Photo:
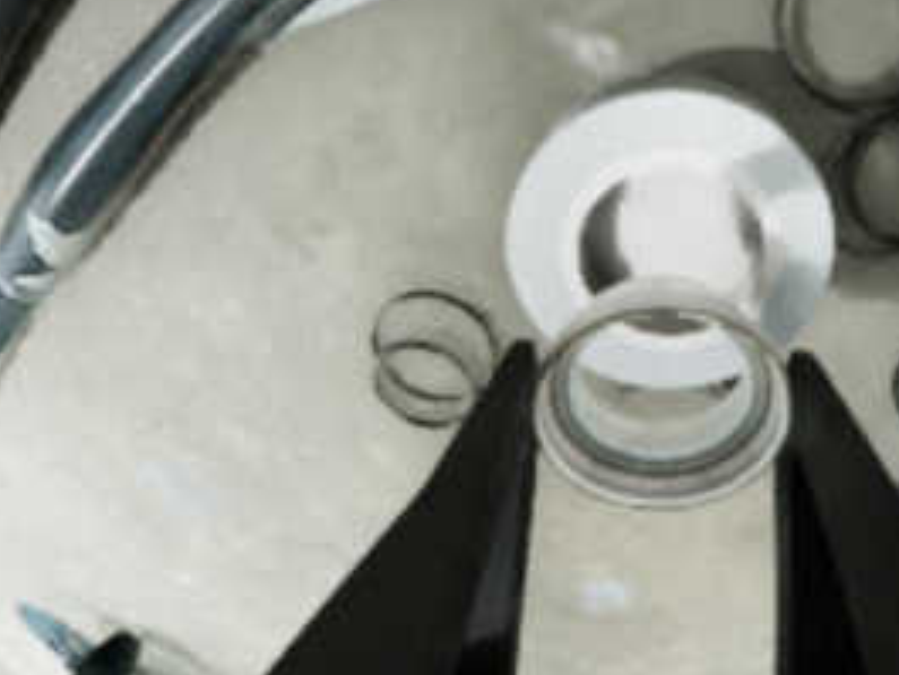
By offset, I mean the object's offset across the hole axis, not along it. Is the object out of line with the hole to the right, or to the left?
left

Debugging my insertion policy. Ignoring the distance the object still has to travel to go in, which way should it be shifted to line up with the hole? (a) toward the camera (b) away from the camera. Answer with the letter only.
a

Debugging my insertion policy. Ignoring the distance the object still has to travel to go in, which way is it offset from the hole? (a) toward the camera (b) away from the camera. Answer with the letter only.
b
